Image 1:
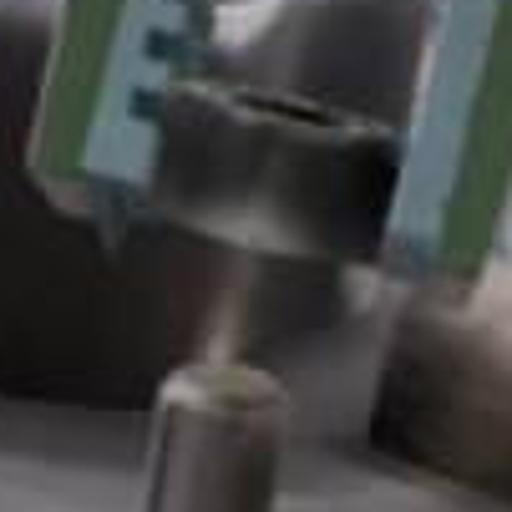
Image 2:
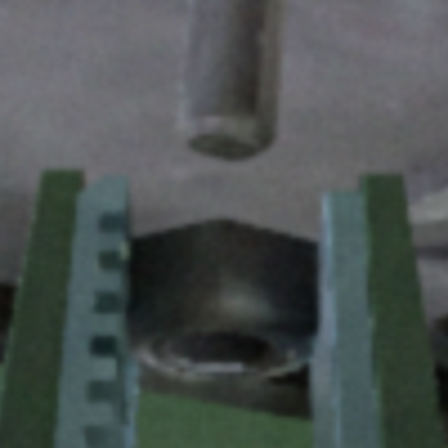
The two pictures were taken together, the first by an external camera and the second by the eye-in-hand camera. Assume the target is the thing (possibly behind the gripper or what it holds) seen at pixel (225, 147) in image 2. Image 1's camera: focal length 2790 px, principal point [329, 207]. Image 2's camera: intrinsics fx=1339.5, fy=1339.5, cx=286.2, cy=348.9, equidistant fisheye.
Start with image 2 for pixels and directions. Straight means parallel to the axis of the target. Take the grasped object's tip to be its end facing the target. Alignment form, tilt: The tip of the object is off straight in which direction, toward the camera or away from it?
The tip is off straight by 8° away from the camera.
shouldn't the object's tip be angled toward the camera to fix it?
yes
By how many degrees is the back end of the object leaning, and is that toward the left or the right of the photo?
4°, toward the right.
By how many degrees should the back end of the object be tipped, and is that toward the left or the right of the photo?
4°, toward the left.
